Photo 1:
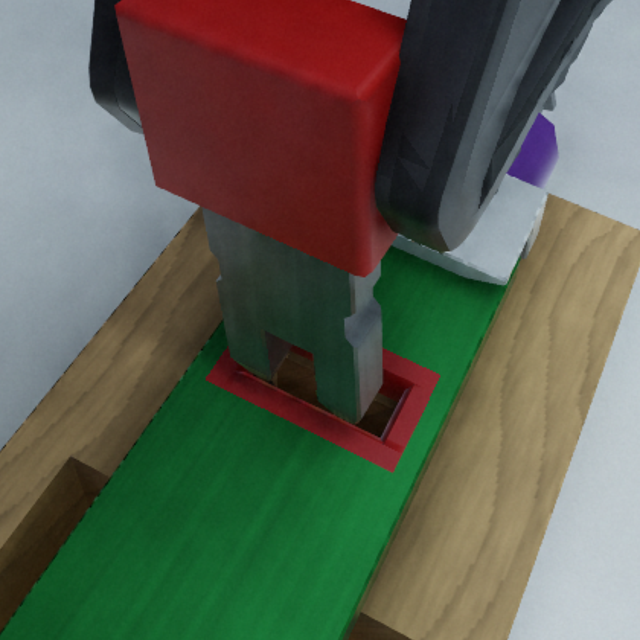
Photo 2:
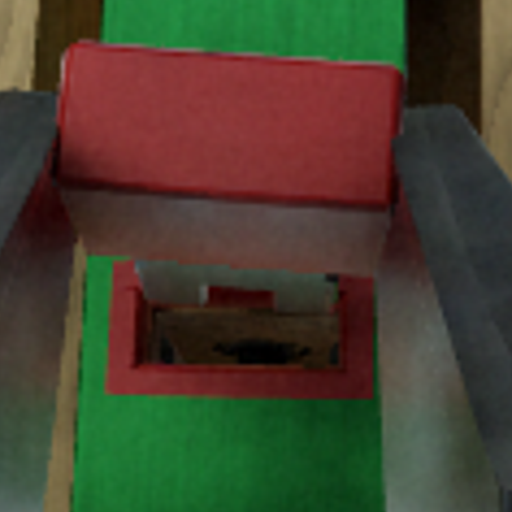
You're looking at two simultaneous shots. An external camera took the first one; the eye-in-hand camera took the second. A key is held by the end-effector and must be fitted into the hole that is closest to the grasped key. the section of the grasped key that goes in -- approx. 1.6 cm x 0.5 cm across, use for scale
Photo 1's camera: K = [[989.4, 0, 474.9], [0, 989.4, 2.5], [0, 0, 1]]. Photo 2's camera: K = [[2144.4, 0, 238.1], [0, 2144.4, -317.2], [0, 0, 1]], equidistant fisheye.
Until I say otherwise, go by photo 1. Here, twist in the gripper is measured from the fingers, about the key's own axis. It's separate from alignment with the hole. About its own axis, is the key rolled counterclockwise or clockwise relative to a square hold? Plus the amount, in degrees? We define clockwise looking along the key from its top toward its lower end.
2.1° clockwise
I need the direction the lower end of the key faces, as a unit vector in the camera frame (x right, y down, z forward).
[-0.05, 0.78, 0.62]
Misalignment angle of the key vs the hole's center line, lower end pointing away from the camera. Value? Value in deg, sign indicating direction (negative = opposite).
-3.5
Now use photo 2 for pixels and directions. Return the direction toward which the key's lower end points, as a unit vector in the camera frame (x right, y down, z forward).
[0.02, 0.47, 0.88]
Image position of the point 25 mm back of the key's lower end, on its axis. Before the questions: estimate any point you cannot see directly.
(236, 222)
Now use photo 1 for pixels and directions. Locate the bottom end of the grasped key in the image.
(308, 389)
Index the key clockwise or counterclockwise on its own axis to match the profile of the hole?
counterclockwise
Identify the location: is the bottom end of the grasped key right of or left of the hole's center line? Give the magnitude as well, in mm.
1.8 mm left
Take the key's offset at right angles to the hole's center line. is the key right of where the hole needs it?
no
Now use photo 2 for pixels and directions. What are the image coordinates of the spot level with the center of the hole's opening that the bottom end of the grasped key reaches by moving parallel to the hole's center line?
(245, 295)
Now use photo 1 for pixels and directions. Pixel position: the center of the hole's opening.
(324, 377)
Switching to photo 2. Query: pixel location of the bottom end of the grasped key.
(242, 289)
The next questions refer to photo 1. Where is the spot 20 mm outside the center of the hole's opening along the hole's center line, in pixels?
(326, 276)
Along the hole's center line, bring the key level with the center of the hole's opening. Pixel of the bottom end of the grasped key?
(308, 400)
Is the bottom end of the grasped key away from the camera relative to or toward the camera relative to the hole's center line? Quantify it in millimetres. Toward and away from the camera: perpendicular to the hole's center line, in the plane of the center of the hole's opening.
2.6 mm toward
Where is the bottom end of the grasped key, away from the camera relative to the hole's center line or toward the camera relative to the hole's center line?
toward
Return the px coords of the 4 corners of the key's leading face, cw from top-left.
(261, 349), (374, 404), (357, 431), (242, 373)
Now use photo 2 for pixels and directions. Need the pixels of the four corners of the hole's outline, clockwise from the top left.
(142, 292), (342, 295), (340, 368), (138, 364)
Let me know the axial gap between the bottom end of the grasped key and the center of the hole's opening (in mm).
2.6
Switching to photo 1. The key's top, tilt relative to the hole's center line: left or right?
left
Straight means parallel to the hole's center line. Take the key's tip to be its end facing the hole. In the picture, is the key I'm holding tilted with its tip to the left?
No
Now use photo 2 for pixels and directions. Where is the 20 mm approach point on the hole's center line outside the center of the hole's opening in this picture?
(216, 276)
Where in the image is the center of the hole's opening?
(240, 330)
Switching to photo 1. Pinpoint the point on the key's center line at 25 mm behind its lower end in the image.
(291, 241)
